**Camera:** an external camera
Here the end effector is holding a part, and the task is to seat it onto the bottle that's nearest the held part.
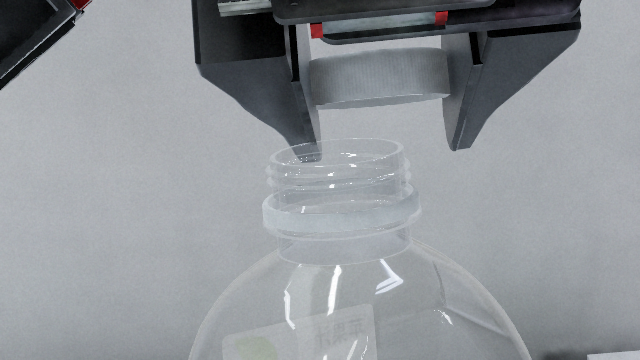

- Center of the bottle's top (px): [336, 151]
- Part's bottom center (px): [379, 102]
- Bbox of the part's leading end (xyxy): [307, 93, 451, 110]
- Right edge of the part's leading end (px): [451, 95]
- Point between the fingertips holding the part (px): [378, 108]
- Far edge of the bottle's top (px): [336, 138]
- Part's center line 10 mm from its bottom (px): [375, 65]
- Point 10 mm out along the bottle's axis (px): [333, 113]
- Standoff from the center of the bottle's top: 8.0 mm
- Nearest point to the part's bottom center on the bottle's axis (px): [333, 121]
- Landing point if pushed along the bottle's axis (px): [381, 131]
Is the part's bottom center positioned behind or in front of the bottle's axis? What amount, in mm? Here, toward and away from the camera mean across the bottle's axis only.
Behind, 22.7 mm
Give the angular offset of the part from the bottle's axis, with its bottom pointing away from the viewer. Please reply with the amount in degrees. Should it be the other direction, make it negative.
-13
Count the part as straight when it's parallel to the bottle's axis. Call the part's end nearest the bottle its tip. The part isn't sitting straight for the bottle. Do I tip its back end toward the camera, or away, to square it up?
Toward
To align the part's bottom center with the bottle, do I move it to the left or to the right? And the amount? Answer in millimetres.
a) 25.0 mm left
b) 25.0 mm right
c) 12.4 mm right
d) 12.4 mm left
d
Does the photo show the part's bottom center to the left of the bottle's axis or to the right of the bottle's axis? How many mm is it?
Right, 12.4 mm
